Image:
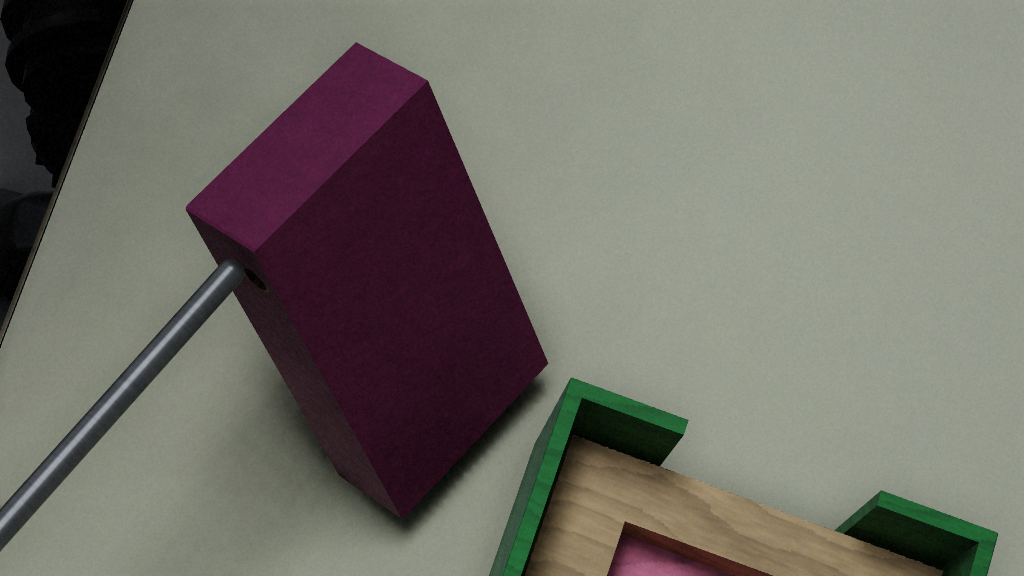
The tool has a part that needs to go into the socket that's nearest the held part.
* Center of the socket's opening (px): [254, 279]
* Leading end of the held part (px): [239, 262]
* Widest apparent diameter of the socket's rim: 31 px
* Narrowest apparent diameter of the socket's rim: 8 px
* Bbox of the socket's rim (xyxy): [243, 267, 266, 290]
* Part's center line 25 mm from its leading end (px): [138, 375]
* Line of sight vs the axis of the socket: 76°
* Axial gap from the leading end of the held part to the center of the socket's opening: 1.5 mm
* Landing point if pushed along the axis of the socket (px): [245, 256]
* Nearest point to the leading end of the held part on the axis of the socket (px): [248, 285]
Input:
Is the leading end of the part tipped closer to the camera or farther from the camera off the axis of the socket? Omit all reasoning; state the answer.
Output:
Farther
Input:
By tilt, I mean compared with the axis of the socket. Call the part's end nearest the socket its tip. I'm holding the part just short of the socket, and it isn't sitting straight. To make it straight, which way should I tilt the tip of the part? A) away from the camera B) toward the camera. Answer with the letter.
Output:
B
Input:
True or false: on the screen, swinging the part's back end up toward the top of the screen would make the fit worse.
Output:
False
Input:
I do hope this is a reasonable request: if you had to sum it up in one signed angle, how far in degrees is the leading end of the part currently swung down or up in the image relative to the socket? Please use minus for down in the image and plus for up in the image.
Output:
+3°
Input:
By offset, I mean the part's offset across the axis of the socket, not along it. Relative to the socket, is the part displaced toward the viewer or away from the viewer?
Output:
Toward the viewer
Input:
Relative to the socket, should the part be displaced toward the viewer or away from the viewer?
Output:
Away from the viewer
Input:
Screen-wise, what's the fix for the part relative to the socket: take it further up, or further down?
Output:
Take it further down on the screen.
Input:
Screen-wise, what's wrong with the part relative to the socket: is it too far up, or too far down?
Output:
It's too far up on the screen.
